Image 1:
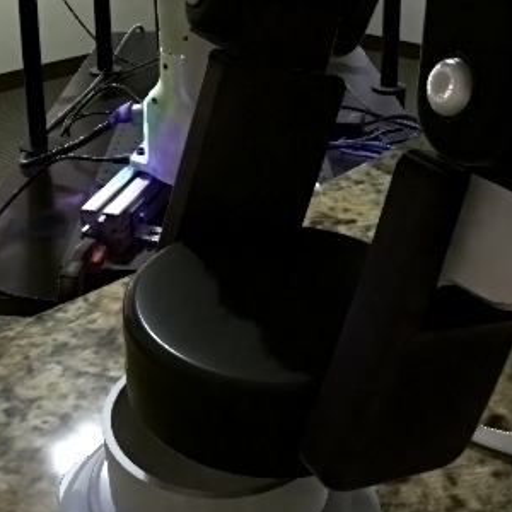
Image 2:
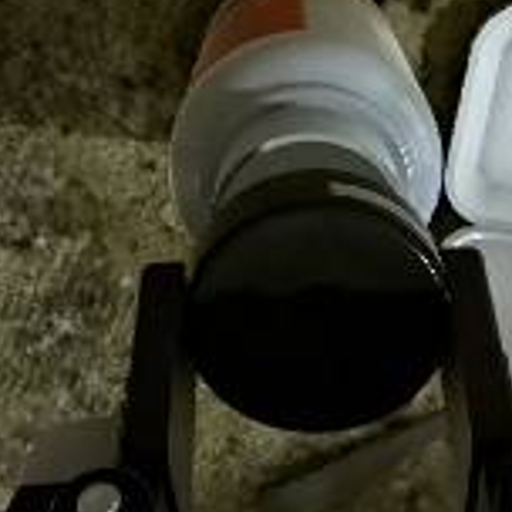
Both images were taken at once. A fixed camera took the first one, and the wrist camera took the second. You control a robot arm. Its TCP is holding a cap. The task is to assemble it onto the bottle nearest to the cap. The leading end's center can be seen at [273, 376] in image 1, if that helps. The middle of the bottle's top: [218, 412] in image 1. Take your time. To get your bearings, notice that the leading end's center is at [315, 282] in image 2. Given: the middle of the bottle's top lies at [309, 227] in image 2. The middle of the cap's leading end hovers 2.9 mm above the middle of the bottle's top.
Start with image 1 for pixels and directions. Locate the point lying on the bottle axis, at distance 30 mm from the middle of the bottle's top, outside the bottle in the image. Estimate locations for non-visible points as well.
[218, 220]
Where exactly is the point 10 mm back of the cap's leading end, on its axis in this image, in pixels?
[277, 318]
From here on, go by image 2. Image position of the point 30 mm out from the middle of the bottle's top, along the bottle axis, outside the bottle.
[315, 322]
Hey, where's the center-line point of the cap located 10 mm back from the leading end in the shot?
[317, 314]
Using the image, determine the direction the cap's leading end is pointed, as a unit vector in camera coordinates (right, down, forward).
[-0.04, -0.46, 0.89]
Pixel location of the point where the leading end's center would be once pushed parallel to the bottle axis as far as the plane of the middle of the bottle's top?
[315, 274]
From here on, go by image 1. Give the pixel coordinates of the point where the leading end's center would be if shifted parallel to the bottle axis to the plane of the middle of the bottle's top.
[272, 392]
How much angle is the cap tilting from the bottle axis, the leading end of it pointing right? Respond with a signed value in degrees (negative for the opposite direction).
-1
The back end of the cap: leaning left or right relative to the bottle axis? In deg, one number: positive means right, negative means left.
1
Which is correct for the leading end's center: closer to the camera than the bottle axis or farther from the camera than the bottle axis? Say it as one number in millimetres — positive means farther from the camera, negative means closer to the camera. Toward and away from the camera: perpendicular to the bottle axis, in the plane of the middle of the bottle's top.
4
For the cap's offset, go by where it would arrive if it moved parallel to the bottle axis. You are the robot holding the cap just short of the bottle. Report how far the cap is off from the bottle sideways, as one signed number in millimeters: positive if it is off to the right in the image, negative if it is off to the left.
+7 mm
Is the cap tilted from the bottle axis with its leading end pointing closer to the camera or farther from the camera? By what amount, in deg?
closer, 1 degree
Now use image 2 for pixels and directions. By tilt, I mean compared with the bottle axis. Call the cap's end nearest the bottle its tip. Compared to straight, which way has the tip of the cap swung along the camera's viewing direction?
Toward the camera
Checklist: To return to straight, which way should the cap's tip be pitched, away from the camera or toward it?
The tip should be pitched 2° away from the camera.
